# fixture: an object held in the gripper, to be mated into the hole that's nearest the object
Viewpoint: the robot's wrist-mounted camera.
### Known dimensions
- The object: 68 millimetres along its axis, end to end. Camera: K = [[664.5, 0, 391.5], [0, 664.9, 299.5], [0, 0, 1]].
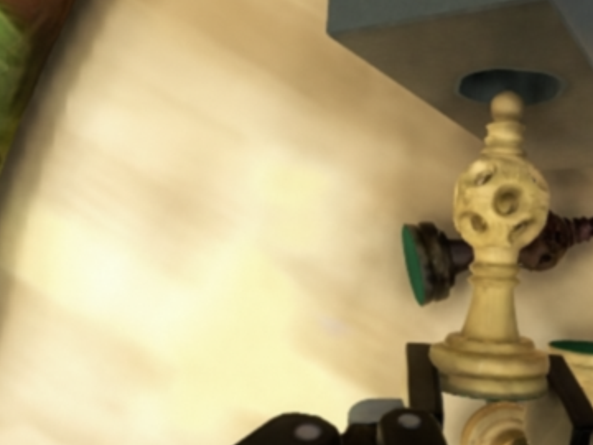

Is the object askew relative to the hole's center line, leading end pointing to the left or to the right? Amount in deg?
0°

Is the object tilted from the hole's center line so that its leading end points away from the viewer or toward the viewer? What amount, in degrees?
toward, 5°

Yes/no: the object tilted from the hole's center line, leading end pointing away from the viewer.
no
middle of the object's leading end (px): (508, 92)
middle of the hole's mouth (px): (509, 88)
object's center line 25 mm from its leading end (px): (501, 202)
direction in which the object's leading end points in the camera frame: [0.06, -1.00, -0.07]

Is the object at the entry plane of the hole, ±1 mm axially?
yes
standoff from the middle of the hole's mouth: 0.8 mm
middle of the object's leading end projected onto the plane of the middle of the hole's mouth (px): (508, 88)
